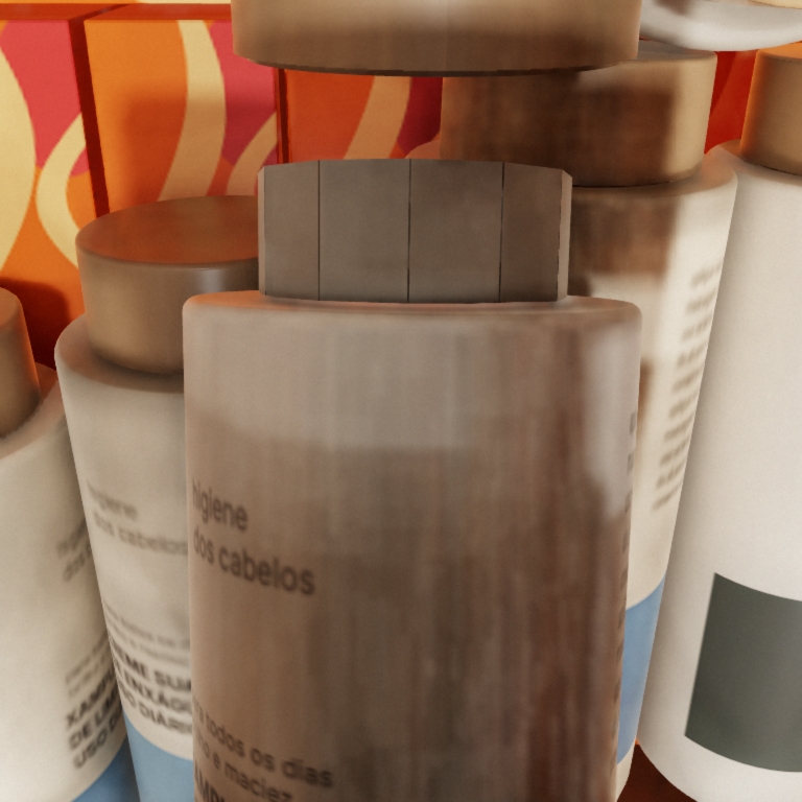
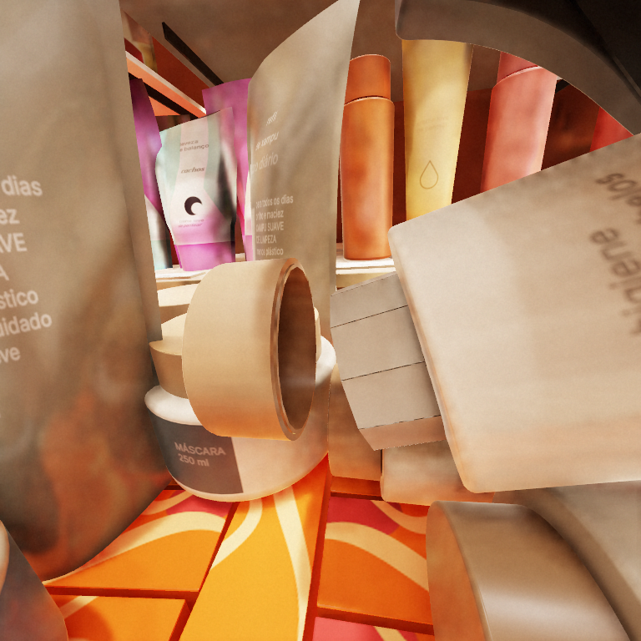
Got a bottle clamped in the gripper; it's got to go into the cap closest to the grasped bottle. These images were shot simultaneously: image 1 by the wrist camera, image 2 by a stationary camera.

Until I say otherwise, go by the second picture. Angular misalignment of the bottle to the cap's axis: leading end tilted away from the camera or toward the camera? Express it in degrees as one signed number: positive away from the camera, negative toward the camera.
10
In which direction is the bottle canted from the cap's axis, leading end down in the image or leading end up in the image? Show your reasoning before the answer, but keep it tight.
Leading end at (358, 364)
50 mm back along its center line: (595, 308)
If it were straight, that would be at (582, 364)
The difference has a component of 54.1 px up in the image
At about 4.73 px/mm, that's 54.1 / 4.73 = 11.4 mm
Its rear end leans asin(11.4 / 50) = 13° that way, so its leading end points down in the image
Answer: Down
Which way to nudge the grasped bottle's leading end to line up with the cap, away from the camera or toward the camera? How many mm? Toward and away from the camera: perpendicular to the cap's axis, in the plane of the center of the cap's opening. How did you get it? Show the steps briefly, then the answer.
The second picture: leading end at (358, 364), cap at (302, 346)
The first picture: leading end at (414, 174), cap at (434, 56)
Let g be the gap along the axis, d the offset away from the second picture's camera, and s the offset downward in the second picture
s ≈ 4.8 mm
In the second picture it looks 14.1 mm out along the axis: 0.97 g + 0.23 d - 0.01 s = 14.1
In the first picture it looks -2.3 mm across the axis (right is positive): 0.81 d - 0.58 s = -2.3
Solving: g = 14.4 mm, d = 0.6 mm
Answer: Toward, 0.6 mm
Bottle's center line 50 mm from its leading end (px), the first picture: (407, 552)
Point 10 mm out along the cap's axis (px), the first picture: (432, 144)
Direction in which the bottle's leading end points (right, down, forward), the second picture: [-0.92, 0.27, 0.29]
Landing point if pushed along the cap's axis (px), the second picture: (303, 364)
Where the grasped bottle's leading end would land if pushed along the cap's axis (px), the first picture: (415, 52)
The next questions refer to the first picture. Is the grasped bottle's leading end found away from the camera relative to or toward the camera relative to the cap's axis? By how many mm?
Away, 4.3 mm
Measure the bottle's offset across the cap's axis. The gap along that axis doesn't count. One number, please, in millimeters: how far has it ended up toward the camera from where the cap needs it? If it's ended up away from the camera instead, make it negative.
-4.3 mm
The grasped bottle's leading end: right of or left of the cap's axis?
Left
